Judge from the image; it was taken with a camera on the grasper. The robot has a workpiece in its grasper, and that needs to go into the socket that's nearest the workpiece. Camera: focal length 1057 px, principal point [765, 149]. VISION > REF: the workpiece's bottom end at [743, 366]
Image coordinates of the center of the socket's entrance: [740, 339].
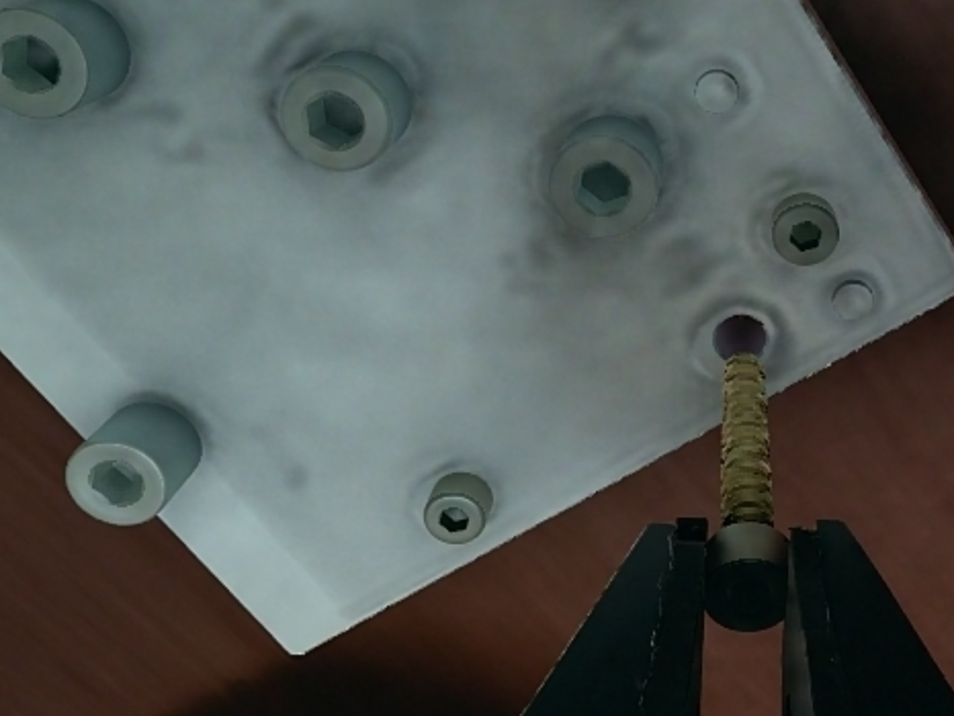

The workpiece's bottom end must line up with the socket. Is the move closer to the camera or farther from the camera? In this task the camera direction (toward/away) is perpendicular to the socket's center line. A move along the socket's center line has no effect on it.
farther
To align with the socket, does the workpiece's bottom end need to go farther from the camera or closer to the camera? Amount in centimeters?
farther, 0.32 cm
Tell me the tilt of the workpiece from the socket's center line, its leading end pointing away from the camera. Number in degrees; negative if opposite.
-4
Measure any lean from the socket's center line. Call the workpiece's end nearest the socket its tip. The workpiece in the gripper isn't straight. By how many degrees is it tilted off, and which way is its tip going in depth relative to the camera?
4°, tip toward the camera
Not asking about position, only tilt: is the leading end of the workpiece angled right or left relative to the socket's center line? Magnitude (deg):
left, 1 degree
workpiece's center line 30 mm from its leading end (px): [748, 556]
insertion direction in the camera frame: [-0.01, -0.31, 0.95]
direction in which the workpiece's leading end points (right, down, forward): [-0.03, -0.38, 0.93]
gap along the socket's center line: 1.23 cm
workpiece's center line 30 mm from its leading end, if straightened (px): [740, 538]
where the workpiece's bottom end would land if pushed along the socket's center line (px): [744, 316]
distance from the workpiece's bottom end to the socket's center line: 0.33 cm
